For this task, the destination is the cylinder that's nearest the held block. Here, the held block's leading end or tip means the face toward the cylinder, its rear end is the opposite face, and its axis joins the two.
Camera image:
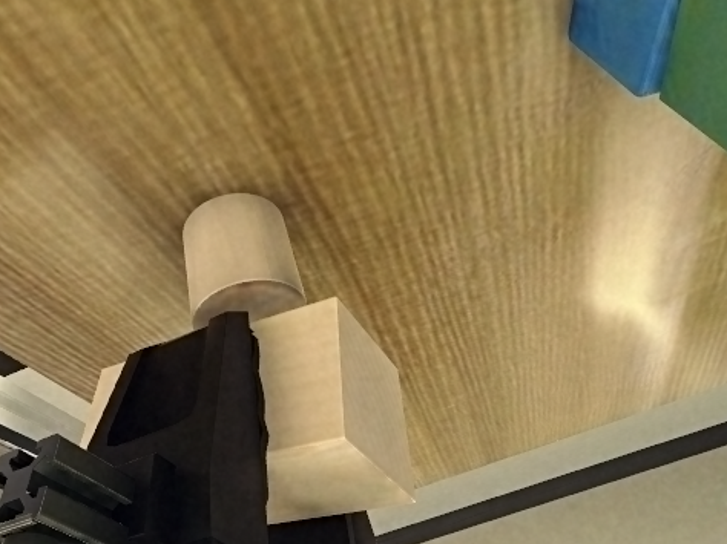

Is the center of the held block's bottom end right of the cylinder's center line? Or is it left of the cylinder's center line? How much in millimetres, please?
left, 3 mm
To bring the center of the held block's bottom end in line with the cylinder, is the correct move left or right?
right
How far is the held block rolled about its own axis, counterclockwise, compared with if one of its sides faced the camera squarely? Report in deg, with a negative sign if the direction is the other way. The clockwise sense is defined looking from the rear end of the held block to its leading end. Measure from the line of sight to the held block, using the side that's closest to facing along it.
36
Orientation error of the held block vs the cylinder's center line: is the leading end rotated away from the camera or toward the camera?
away
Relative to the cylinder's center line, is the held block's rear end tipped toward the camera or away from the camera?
toward
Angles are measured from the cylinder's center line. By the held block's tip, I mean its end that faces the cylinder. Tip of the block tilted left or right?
Right
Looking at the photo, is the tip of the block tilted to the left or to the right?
To the right.
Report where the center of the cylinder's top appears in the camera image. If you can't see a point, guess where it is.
[250, 318]
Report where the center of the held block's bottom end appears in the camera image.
[246, 368]
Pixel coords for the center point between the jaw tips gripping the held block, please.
[242, 380]
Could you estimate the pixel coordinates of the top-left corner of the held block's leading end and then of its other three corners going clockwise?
[101, 368], [340, 293], [398, 368], [178, 422]
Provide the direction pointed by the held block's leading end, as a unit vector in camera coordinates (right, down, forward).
[0.05, -0.71, 0.71]
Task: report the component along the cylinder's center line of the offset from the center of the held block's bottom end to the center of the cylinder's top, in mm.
14 mm
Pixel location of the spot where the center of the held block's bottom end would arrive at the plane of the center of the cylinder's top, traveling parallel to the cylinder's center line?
[237, 318]
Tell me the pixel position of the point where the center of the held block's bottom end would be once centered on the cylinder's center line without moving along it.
[260, 367]
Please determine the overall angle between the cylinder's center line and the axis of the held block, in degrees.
14 degrees
